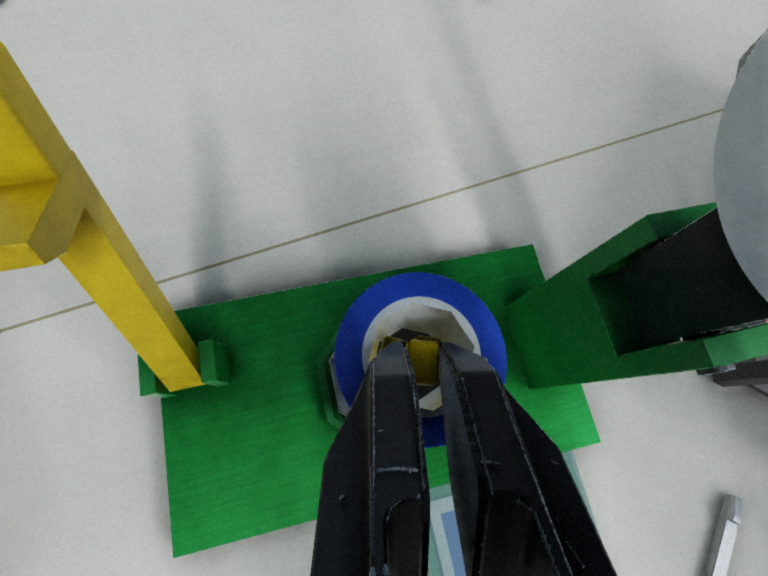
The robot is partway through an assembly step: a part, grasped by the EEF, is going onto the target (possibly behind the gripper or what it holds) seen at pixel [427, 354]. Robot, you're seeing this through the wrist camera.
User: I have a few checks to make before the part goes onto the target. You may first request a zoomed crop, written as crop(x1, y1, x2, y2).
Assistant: crop(380, 300, 480, 400)
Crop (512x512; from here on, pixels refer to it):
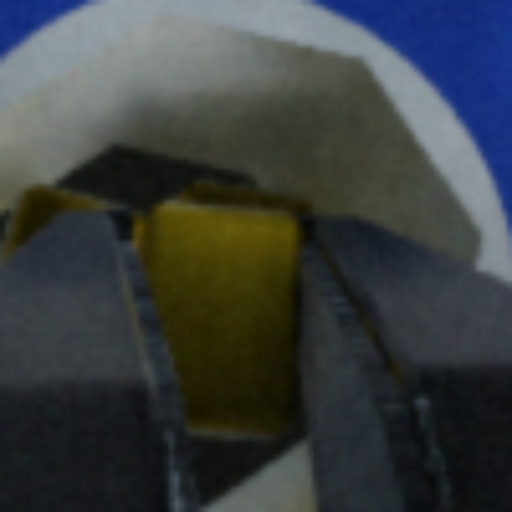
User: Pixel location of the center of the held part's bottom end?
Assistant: [208, 328]
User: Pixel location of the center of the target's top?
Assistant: [244, 278]
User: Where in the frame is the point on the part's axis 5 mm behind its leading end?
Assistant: [216, 321]
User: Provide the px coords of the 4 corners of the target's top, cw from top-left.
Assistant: [184, 172], [322, 193], [305, 386], [163, 366]
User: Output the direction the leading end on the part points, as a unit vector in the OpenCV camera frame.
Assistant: [0.01, 0.26, 0.97]
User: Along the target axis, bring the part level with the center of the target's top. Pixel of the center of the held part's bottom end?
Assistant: [180, 346]
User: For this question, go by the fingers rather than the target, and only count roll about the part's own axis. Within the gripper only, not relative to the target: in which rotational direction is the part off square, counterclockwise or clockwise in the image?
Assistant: Clockwise
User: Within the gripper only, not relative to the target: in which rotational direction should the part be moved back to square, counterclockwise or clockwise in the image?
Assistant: Counterclockwise
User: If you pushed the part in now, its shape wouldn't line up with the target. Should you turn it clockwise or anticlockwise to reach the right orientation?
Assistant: Turn it clockwise.
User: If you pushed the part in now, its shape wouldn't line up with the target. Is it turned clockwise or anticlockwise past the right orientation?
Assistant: It's turned anticlockwise past it.
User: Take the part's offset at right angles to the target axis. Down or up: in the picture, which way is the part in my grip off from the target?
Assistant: down
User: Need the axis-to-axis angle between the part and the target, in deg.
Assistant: 6
